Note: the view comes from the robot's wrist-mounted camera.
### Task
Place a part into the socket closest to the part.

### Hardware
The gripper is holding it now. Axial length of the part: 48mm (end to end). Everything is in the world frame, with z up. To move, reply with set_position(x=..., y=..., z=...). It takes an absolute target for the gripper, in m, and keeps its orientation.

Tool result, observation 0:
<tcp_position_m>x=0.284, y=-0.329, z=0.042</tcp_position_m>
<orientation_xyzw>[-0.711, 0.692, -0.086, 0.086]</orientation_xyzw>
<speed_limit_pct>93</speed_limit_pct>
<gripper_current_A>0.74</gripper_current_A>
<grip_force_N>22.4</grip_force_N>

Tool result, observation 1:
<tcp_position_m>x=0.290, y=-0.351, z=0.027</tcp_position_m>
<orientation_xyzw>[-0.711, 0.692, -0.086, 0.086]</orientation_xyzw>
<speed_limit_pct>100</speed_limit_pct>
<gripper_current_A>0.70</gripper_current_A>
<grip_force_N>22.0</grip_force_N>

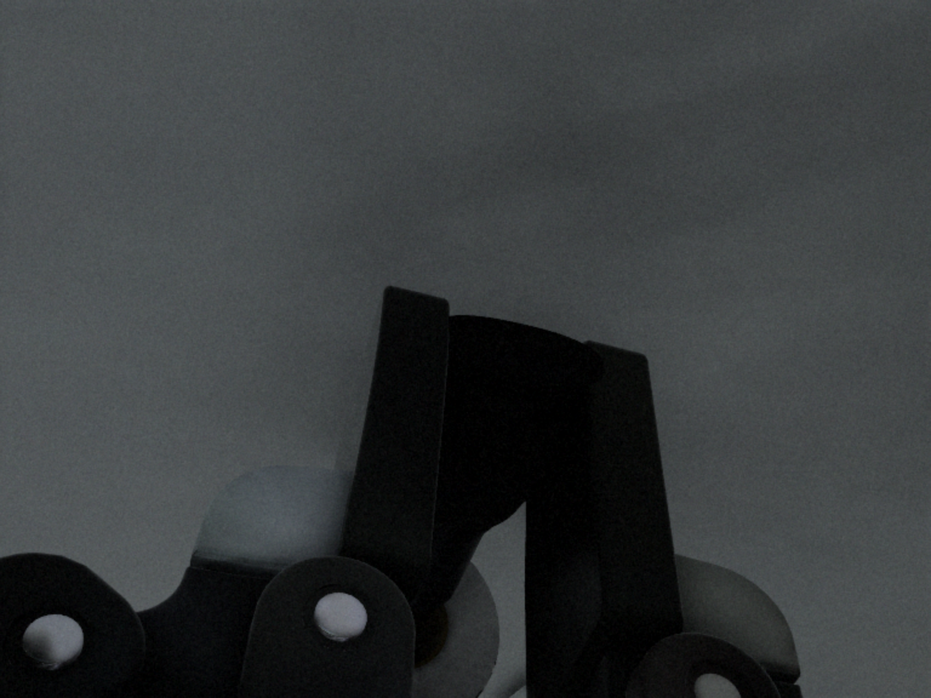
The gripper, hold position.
set_position(x=0.290, y=-0.351, z=0.027)

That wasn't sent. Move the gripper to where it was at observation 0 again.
set_position(x=0.284, y=-0.329, z=0.042)
